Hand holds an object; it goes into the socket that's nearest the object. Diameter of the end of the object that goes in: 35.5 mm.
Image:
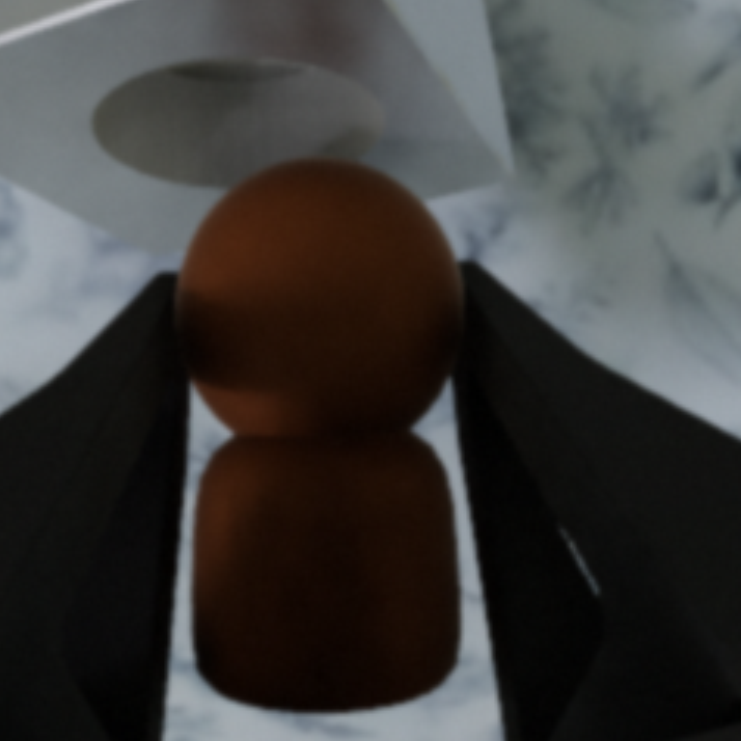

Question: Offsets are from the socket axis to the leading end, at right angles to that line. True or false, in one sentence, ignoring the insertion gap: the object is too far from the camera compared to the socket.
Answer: True, it is too far from the camera.

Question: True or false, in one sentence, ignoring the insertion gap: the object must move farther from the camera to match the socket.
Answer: False, it must not move farther from the camera.

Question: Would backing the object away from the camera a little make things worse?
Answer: Yes

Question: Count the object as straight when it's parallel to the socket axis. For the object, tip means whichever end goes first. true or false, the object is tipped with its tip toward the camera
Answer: true

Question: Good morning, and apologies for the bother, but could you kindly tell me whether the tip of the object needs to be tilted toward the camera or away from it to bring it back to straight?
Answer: Away

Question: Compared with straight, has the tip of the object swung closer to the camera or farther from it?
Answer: closer

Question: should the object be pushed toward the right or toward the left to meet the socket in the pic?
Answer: toward the left

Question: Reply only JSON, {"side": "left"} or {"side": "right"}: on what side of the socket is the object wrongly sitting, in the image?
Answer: {"side": "right"}

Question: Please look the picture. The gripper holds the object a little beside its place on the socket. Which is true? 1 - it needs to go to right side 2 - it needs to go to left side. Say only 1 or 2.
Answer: 2
